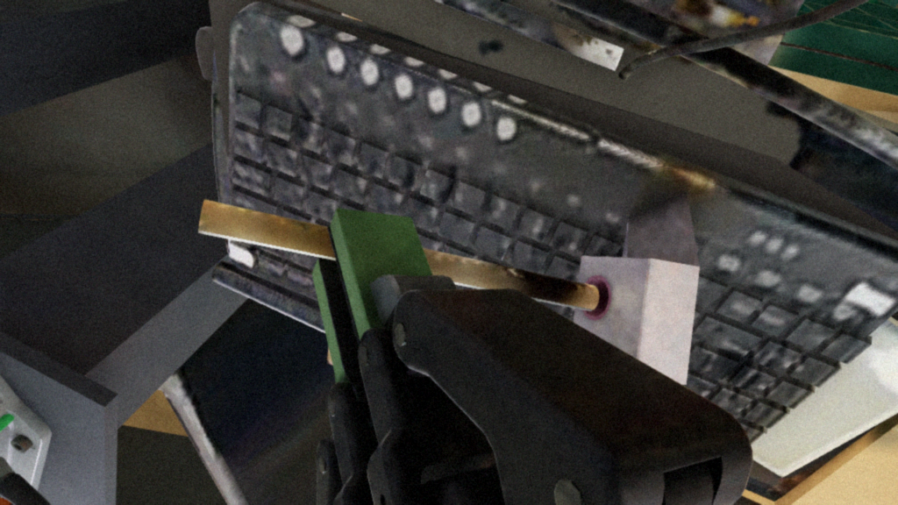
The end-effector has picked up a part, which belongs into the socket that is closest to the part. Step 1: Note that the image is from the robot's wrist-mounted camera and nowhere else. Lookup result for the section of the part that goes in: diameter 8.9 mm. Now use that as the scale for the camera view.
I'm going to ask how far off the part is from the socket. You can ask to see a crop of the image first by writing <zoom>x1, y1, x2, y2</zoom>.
<zoom>490, 210, 650, 370</zoom>
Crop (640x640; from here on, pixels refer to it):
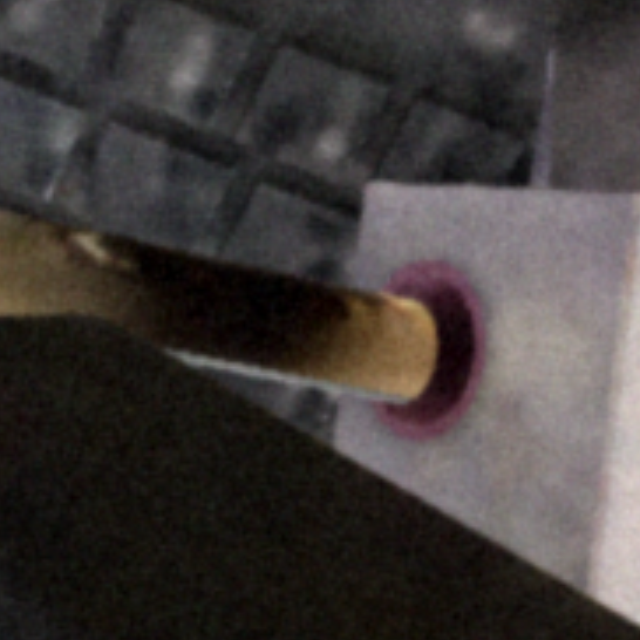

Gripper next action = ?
Tilt the part's tail end 4° down in the image and 3° toward the camera, pivoting on its leading end. Move the part 2.9 mm away from the camera. Then guide it straight in.

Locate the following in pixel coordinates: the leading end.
(406,352)

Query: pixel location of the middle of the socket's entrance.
(422,349)

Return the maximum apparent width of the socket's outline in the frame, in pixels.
152 px

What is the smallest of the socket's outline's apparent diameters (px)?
101 px

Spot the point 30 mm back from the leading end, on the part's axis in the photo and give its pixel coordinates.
(100,288)

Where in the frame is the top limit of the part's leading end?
(414,300)

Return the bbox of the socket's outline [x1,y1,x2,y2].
[371, 274, 475, 426]

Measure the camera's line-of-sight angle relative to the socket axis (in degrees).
50°

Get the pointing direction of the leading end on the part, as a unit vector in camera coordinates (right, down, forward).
[0.91, 0.20, 0.36]

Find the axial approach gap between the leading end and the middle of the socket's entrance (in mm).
4.1 mm

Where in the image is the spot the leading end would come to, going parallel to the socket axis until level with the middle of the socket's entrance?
(443,357)

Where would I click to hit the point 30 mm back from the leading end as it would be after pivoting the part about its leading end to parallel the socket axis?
(108,314)

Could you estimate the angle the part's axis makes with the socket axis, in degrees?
5°
